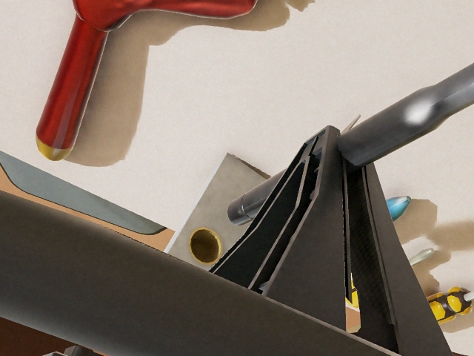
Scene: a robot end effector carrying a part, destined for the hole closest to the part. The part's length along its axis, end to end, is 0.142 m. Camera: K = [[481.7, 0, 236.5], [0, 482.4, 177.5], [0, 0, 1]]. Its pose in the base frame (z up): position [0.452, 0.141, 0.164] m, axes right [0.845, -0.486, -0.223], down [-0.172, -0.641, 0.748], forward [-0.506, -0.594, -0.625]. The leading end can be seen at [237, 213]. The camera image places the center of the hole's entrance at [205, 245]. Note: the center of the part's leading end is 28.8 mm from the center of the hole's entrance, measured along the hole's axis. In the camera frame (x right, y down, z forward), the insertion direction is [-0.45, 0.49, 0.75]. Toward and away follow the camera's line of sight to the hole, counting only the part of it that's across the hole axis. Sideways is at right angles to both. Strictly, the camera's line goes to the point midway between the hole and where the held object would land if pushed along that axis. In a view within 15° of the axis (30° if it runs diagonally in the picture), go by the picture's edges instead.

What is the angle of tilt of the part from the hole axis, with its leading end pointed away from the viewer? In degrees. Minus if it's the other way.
10

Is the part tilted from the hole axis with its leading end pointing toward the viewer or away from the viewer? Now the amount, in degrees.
away, 10 degrees

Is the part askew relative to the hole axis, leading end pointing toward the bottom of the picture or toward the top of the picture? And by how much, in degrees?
up, 8 degrees

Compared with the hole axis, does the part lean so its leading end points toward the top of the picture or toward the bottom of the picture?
up

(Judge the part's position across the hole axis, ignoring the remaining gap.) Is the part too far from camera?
Yes

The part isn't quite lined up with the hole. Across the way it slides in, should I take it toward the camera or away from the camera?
toward

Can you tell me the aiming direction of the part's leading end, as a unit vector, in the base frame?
[-0.85, -0.48, -0.21]

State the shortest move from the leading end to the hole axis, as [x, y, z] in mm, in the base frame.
[-0.3, 0.4, 2.9]

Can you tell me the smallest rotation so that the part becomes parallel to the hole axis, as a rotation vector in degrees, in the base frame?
[-6, 10, 3]

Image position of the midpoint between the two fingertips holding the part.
[334, 148]

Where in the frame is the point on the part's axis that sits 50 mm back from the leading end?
[307, 175]

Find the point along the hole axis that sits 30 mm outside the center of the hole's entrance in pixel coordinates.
[236, 216]

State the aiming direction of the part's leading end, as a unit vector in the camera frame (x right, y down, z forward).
[-0.44, 0.30, 0.85]

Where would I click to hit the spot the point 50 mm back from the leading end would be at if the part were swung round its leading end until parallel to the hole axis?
[307, 146]

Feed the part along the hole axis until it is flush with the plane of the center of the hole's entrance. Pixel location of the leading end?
[208, 240]
